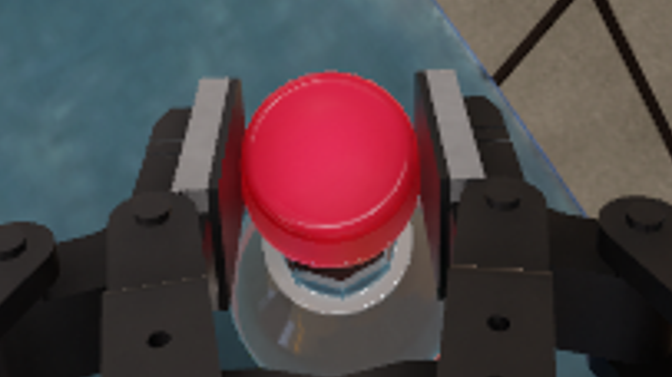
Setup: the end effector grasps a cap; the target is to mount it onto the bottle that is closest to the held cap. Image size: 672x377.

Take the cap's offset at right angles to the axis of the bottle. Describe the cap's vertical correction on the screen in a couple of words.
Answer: Move it down
